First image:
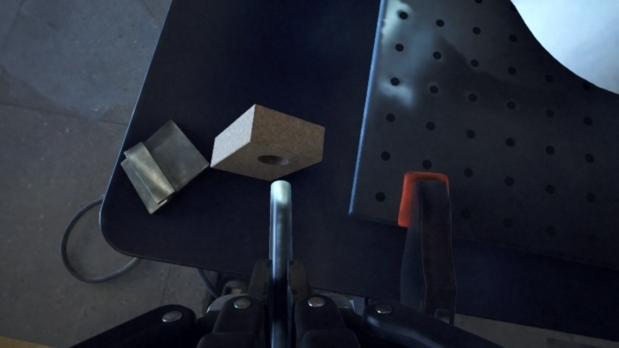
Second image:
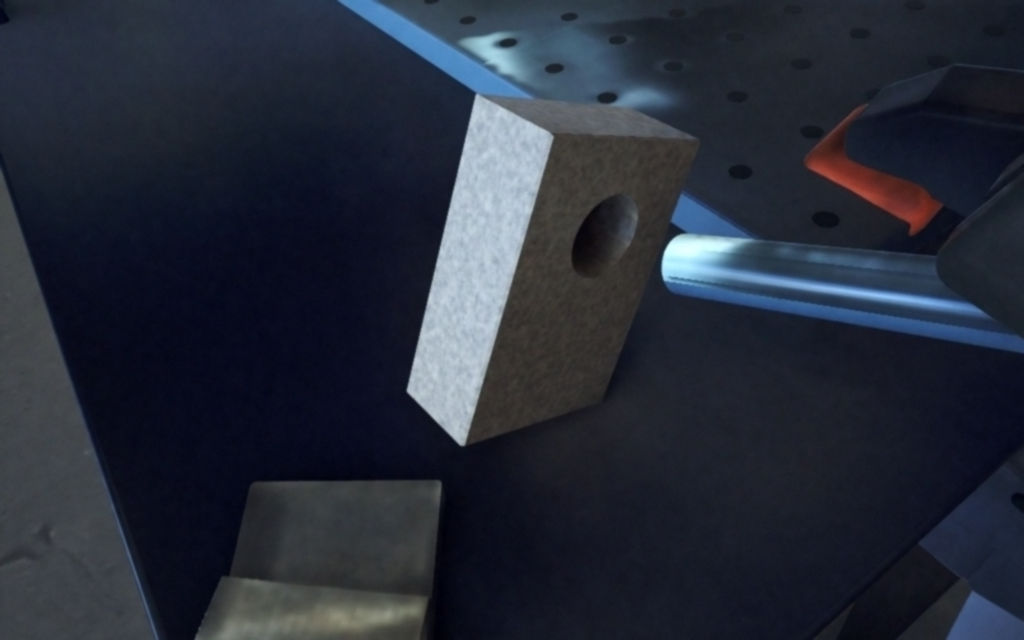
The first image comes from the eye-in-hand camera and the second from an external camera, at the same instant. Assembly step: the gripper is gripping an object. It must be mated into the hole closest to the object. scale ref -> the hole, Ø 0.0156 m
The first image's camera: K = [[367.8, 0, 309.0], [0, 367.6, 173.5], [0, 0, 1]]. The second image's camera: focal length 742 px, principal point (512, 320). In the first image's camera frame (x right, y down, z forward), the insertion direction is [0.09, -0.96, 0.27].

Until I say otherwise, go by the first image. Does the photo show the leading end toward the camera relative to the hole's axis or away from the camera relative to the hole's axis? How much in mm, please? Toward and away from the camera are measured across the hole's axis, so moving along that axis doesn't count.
Away, 2.0 mm
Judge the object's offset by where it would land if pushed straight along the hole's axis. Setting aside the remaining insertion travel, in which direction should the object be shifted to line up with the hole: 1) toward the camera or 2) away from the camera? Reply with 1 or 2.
1
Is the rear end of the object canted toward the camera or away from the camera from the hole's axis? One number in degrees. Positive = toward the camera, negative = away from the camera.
21
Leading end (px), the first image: (280, 185)
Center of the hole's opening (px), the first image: (273, 160)
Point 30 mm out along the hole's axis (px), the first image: (265, 220)
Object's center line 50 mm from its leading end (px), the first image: (280, 284)
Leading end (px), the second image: (680, 263)
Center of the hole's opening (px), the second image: (605, 237)
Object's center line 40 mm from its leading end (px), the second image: (938, 297)
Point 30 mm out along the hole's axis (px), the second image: (751, 326)
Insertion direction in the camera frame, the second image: [-0.63, -0.50, 0.59]
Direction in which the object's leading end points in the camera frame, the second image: [-0.62, -0.16, 0.77]
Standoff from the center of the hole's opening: 12.0 mm
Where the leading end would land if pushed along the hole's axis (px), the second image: (627, 232)
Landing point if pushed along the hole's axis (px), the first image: (283, 162)
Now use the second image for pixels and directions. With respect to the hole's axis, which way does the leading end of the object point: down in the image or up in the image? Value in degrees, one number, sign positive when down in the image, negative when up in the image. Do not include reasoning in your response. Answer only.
18
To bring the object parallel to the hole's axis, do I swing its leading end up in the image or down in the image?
Up
